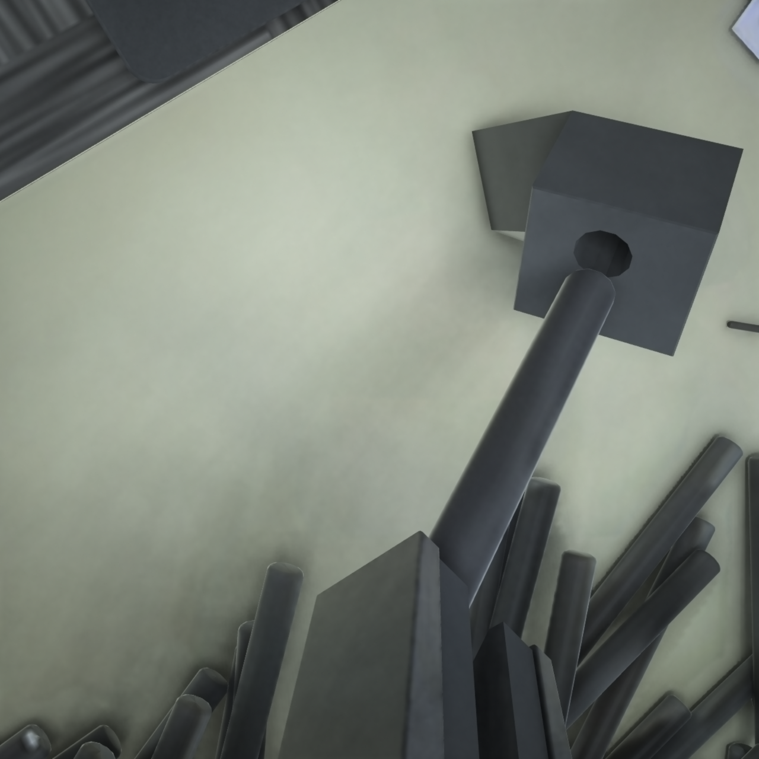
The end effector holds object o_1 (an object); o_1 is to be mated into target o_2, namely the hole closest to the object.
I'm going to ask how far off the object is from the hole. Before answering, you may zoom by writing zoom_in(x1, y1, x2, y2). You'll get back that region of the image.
zoom_in(470, 170, 730, 430)
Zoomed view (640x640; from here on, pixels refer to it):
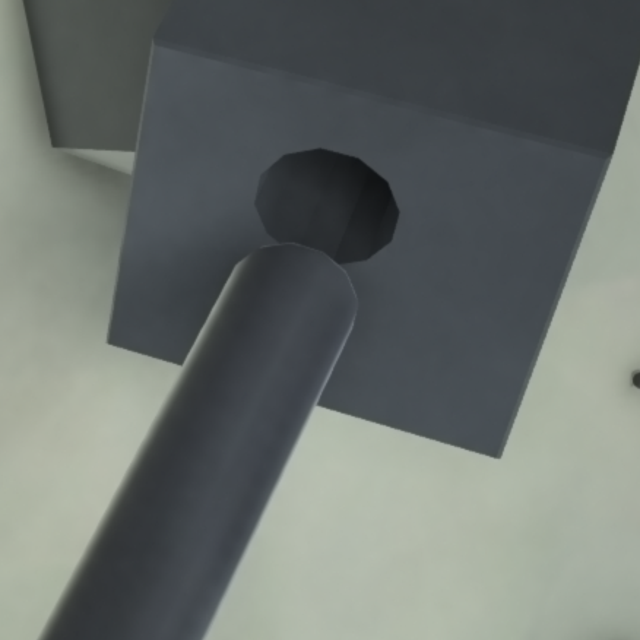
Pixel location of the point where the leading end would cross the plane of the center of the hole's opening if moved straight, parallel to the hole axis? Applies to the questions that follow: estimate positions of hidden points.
(350, 162)
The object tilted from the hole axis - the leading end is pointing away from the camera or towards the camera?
Towards
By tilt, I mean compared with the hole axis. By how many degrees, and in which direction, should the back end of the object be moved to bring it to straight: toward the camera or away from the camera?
2°, toward the camera
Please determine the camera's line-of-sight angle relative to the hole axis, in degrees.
40°
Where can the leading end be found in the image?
(299, 284)
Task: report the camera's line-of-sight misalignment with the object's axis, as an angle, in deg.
44°
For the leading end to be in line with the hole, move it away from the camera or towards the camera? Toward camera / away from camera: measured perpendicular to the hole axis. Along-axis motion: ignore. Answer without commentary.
Away
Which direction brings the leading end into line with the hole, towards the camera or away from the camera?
Away
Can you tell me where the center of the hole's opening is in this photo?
(325, 208)
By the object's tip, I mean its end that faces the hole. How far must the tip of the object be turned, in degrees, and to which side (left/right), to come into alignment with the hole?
3 degrees, left
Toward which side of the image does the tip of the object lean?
Right
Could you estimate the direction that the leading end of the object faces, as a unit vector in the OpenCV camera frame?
[0.46, -0.70, 0.55]
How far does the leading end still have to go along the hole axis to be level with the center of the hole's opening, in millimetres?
18 mm
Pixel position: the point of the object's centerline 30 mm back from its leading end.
(177, 529)
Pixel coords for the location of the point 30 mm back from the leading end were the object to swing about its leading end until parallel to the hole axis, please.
(198, 528)
